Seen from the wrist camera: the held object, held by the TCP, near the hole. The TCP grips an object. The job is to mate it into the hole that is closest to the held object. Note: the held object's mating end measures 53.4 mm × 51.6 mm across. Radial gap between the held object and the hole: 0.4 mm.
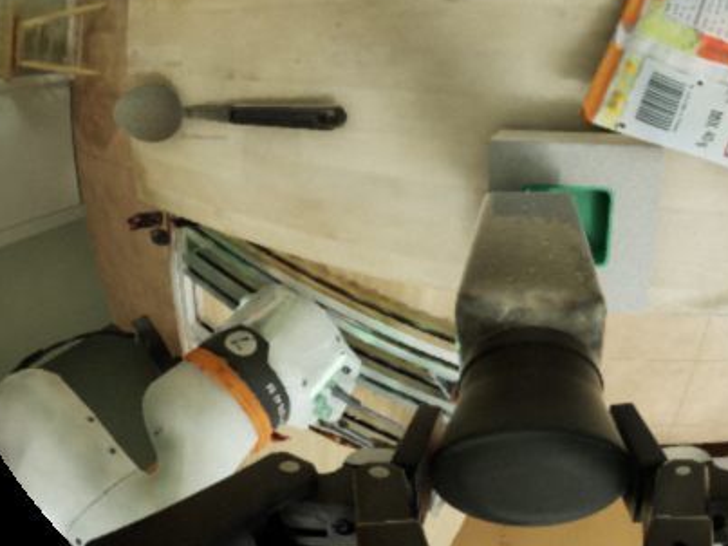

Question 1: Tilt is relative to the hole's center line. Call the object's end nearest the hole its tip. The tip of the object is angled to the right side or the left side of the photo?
It is angled to the left side.
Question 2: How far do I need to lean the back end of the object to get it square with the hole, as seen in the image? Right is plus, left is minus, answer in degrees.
-8°
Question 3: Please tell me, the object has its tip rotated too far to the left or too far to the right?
Too far to the left.
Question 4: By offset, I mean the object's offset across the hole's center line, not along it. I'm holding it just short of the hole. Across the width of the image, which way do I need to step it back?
To the right.
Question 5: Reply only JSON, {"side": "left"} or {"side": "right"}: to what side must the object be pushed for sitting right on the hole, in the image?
{"side": "right"}
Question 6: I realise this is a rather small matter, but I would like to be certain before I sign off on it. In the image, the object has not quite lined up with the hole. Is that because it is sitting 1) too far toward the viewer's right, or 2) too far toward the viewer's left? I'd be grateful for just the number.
2
